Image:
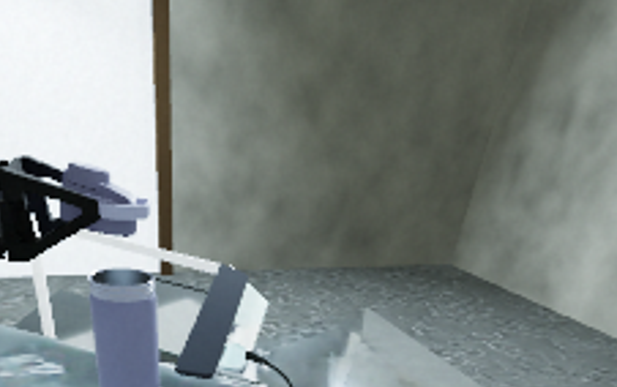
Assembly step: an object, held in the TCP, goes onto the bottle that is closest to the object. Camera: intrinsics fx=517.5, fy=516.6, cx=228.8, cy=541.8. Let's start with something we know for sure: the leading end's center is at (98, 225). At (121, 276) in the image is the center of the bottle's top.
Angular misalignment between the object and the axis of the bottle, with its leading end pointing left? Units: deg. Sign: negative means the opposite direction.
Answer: 10
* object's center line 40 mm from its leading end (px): (101, 175)
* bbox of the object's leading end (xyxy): [60, 214, 135, 237]
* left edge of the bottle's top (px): (87, 276)
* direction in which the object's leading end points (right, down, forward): [-0.23, 0.75, 0.62]
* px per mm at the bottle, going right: 1.0
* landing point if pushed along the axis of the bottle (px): (103, 272)
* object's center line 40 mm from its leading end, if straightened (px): (93, 174)
